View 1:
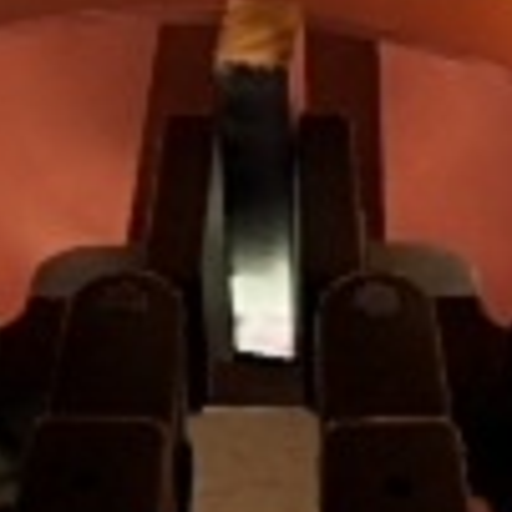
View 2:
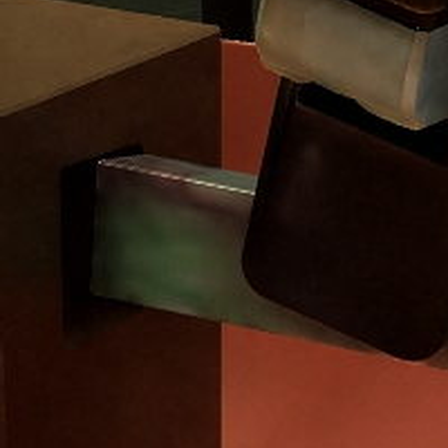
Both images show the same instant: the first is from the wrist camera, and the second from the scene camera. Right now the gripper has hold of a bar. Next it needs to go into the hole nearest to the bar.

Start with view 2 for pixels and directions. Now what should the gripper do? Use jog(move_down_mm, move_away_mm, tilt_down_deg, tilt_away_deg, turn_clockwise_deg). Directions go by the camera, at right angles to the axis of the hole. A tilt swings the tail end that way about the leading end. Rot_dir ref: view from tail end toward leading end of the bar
jog(2.5, 1.5, -1, 0, -6)
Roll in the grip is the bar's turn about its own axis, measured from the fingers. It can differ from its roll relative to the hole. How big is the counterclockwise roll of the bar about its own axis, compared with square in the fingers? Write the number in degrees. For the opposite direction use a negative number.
-8
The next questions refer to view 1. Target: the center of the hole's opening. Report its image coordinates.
(269, 312)
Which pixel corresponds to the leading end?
(271, 320)
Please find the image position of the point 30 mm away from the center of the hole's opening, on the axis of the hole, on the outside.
(260, 181)
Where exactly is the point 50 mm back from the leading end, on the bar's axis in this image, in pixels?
(260, 75)
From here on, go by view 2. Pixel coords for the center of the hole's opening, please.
(104, 242)
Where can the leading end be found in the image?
(117, 220)
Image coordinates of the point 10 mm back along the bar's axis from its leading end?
(201, 238)
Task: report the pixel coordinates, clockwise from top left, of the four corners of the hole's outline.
(59, 169), (143, 133), (145, 309), (63, 355)
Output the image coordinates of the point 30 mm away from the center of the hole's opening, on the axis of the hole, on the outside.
(364, 293)
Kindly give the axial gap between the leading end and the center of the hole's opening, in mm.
1.9 mm
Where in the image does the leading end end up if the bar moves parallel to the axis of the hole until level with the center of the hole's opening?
(101, 216)
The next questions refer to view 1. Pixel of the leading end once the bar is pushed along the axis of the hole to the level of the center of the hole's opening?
(271, 327)
